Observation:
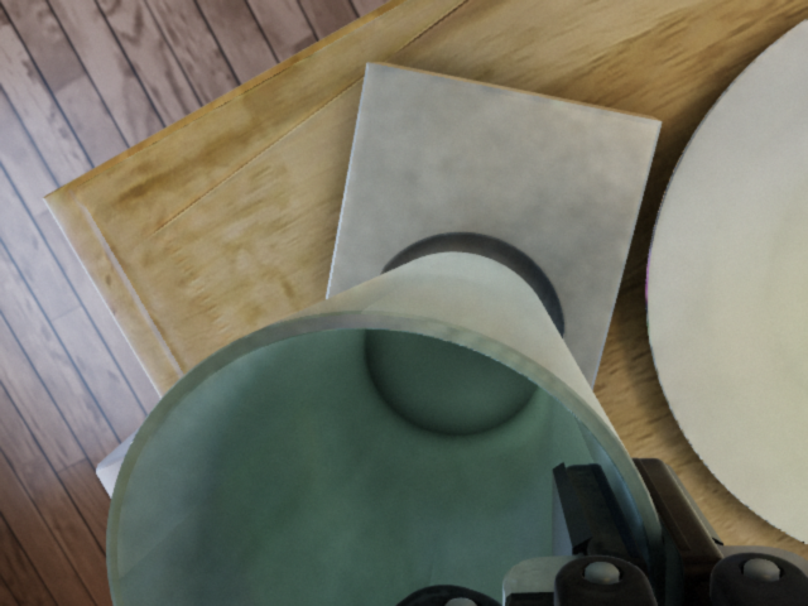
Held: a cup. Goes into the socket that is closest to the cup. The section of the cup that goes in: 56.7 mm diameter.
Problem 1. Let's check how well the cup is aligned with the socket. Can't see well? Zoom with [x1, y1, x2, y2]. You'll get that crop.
[90, 106, 590, 606]
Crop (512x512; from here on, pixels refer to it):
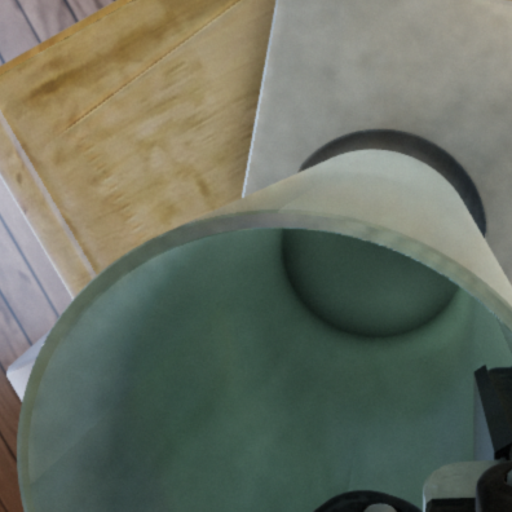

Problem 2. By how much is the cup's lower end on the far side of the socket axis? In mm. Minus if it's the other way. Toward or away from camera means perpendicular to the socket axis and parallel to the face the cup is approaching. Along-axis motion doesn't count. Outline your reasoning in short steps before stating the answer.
Leading end at x=374, y=246, socket at x=381, y=231
Gap along the axis ≈ 6.6 mm
Pushed straight in, it lands at x=376, y=239
Its miss has a component of 9.2 px to the far side
Scale that way ≈ 3.45 px/mm
Offset = 9.2 / 3.45 = 2.7 mm
So: +2.7

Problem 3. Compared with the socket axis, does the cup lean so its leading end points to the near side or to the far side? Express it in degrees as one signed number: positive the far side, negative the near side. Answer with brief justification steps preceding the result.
If it were straight, the cup would be seen about 17° from end-on
It's seen about 18° from end-on
Its tail end leans 18 - 17 = 1° to the far side, so its leading end points to the near side
So: -1

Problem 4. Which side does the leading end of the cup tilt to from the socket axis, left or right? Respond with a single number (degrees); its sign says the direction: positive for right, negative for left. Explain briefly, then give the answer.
Leading end at x=374, y=246
50 mm back along its center line: x=353, y=311
If it were straight, that would be at x=352, y=309
The difference has a component of 1.0 px right
At about 4.49 px/mm, that's 1.0 / 4.49 = 0.2 mm
Its tail end leans asin(0.2 / 50) = 0° that way
So: 0

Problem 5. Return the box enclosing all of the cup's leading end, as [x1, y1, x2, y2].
[276, 149, 474, 339]

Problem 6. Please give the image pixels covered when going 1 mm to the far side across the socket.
3.5

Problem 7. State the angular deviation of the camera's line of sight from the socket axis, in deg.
16°

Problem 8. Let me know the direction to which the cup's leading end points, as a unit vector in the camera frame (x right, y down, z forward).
[0.15, -0.25, 0.96]

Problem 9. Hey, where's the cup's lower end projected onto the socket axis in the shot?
x=378, y=238

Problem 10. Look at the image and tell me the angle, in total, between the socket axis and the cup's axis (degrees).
0°
